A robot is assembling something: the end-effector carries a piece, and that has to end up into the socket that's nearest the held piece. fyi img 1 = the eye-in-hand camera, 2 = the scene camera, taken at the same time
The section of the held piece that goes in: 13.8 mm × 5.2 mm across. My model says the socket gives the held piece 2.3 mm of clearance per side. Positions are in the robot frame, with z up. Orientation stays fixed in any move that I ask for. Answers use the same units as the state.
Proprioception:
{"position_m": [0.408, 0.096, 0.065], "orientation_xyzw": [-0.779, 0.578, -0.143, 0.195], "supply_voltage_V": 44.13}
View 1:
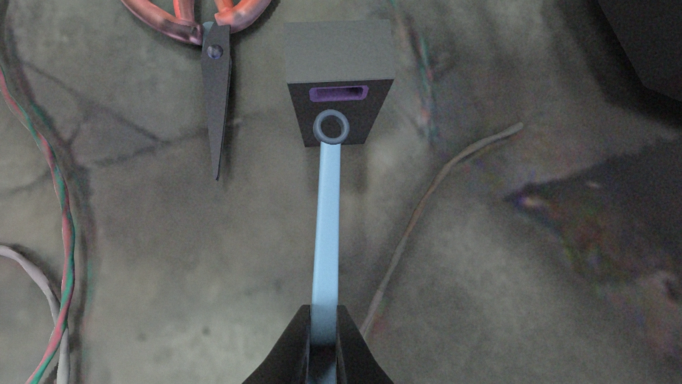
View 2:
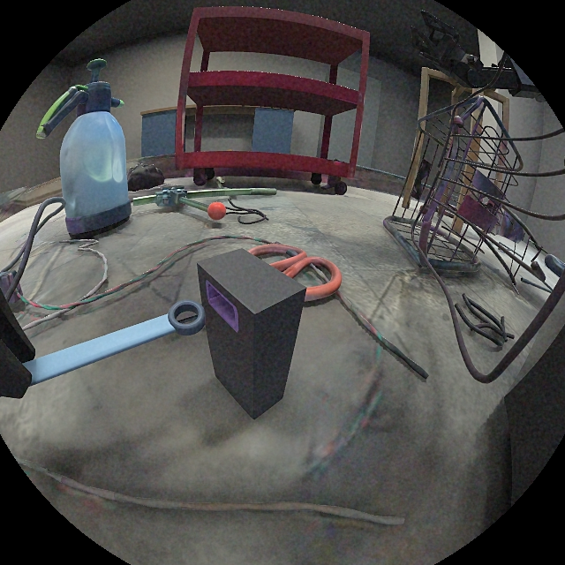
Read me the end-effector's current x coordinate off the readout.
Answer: 0.408
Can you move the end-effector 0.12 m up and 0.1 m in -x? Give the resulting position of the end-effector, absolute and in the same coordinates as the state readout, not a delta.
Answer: [0.308, 0.096, 0.185]
